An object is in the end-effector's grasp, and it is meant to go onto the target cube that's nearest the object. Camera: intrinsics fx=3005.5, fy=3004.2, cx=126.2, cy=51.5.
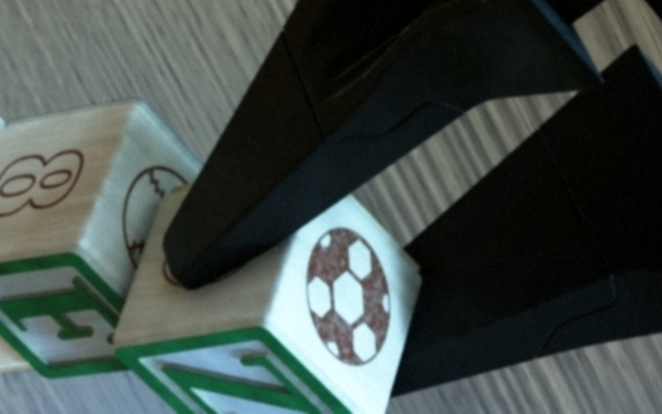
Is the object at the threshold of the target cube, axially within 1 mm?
Yes
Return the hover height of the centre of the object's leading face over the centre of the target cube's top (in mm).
1 mm
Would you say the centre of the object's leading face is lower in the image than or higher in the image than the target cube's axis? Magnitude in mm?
Lower, 15 mm
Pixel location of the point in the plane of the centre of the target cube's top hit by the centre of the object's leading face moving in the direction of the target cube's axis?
(187, 323)
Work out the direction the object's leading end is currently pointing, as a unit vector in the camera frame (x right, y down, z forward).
[-0.75, 0.18, 0.63]
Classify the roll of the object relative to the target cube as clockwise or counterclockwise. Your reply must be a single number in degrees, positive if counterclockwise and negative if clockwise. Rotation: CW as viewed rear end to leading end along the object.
1
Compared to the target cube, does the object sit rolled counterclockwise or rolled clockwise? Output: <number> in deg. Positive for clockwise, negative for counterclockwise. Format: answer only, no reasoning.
-1
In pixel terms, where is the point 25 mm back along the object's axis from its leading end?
(323, 300)
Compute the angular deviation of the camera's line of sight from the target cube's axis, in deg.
50 deg
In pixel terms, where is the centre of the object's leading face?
(192, 322)
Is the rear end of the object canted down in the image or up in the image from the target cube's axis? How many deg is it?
Up, 1 deg
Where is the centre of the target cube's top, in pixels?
(165, 229)
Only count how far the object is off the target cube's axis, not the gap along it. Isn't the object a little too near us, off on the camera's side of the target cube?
No
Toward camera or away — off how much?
2 mm away from the camera.
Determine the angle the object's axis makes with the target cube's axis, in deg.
1 deg
